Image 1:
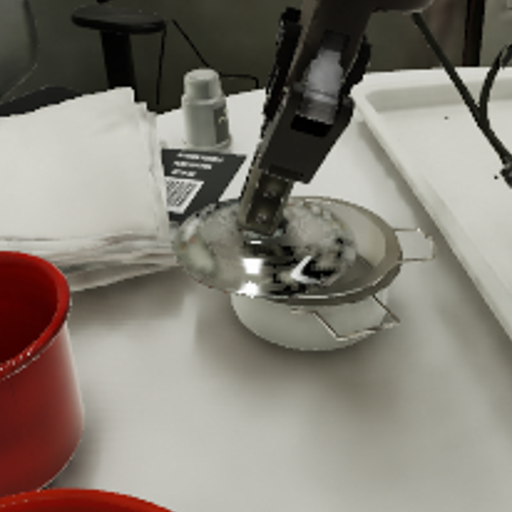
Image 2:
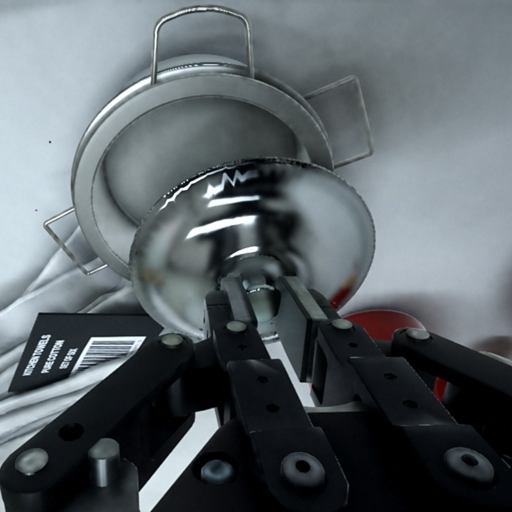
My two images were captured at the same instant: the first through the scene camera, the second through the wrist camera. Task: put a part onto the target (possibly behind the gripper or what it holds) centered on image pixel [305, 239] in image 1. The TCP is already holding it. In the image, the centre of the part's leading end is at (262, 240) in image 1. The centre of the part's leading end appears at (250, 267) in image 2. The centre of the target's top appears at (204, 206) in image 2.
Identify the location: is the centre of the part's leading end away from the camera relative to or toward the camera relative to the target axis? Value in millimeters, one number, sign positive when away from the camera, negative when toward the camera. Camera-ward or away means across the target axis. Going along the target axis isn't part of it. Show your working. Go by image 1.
Image 1: leading end at (262, 240), target at (305, 239)
Image 2: leading end at (250, 267), target at (204, 206)
Let g be the gap along the axis, d the offset away from image 1's camera, and s the offset to the right in image 1
s ≈ -23.0 mm
In image 1 it looks -1.4 mm out along the axis: 0.83 g + 0.56 d + 0.02 s = -1.4
In image 2 it looks 14.5 mm across the axis (right is positive): -0.99 d + 0.12 s = 14.5
Solving: g = 10.6 mm, d = -17.4 mm
Answer: -17.4
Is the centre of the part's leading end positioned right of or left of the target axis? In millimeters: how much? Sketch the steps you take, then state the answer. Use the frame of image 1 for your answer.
Leading end at (262, 240), target at (305, 239)
Gap along the axis ≈ 10.6 mm
Pushed straight on, it lands at (263, 257)
Its miss has a component of 42.5 px left
Scale that way ≈ 1.85 px/mm
Offset = 42.5 / 1.85 = 23.0 mm
Answer: left, 23.0 mm
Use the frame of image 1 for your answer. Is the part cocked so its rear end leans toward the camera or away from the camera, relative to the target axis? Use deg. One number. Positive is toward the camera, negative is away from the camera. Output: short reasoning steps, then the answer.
If it were straight, the part would be seen about 56° from end-on
It's seen about 56° from end-on
Its rear end leans 56 - 56 = 0°
Answer: 0
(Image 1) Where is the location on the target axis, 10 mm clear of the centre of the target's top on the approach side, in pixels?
(305, 223)
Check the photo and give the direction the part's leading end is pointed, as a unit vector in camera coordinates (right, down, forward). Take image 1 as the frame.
[0.11, 0.90, 0.41]
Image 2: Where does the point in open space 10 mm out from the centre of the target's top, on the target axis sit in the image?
(206, 222)
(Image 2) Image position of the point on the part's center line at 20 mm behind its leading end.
(259, 303)
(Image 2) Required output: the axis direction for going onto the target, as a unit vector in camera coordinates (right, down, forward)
[-0.04, -0.65, 0.76]
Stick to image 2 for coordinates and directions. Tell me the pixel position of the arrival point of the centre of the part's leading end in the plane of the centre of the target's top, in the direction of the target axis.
(246, 250)
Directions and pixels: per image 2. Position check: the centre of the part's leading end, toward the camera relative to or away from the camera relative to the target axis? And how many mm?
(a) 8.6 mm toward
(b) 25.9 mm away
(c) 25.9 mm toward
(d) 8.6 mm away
b
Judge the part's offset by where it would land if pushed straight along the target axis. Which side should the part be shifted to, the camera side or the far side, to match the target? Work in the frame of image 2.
The camera side, 25.9 mm.
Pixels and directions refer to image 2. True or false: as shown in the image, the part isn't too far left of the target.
True
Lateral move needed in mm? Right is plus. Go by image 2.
-12.8 mm
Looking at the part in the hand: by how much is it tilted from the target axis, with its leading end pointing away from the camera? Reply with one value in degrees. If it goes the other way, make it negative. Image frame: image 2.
1
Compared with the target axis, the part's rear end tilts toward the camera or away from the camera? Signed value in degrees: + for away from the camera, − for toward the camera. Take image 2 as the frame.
-1
